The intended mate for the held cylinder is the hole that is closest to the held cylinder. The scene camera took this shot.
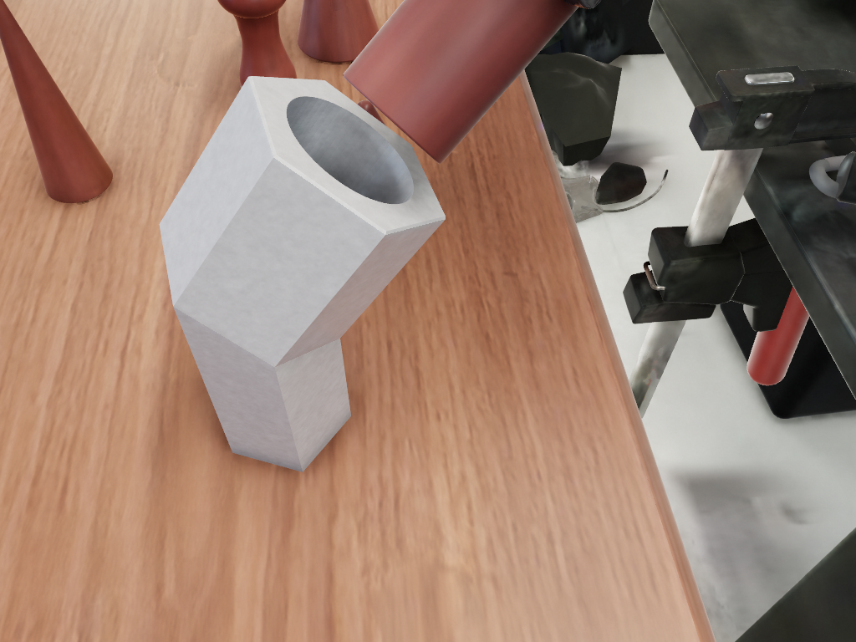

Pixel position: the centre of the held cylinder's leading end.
(391,121)

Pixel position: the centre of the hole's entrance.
(352,149)

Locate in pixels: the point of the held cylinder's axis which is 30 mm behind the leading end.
(489,5)

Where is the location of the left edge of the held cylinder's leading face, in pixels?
(341,75)

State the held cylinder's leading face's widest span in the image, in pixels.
133 px

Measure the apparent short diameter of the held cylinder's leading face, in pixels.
2 px

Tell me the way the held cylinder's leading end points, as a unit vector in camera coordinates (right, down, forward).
[-0.66, 0.73, 0.17]

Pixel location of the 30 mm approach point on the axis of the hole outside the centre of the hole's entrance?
(436,37)

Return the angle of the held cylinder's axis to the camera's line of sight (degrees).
90 degrees

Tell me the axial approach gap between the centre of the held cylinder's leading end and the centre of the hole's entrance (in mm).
11.5 mm

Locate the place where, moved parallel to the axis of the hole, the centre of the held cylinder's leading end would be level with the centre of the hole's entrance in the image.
(361,161)

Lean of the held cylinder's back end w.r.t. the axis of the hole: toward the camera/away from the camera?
Away

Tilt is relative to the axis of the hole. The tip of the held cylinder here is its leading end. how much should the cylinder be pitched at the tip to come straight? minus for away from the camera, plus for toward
-21°

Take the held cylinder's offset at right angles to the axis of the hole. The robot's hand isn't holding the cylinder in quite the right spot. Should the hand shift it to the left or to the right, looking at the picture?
It should shift it to the left.

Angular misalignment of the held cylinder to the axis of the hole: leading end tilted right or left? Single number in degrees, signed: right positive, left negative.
-3
